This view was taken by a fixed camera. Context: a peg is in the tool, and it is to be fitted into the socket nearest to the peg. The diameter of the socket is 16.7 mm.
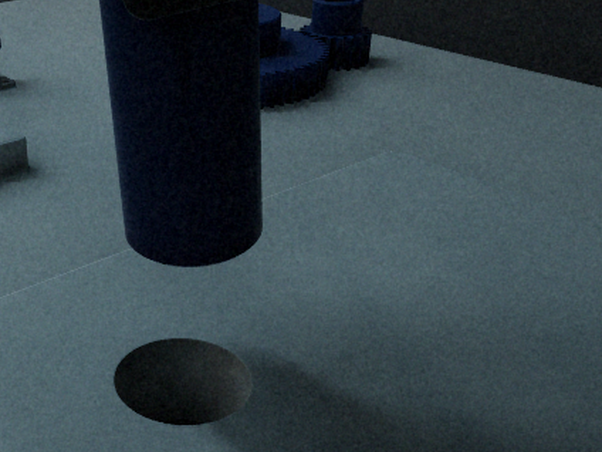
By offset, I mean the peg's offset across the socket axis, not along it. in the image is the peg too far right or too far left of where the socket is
too far right
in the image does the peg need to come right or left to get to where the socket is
left
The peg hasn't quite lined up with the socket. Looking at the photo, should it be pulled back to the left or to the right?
It should be pulled back to the left.
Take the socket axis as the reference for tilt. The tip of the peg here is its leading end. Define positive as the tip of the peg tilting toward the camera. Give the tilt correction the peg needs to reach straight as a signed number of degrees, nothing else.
4.3
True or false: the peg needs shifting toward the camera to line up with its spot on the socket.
True
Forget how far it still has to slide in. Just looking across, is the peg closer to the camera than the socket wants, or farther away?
farther away
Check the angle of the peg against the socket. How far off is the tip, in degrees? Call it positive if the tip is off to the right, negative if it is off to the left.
+3.9°
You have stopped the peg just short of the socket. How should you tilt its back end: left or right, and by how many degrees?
Right, 3.9°
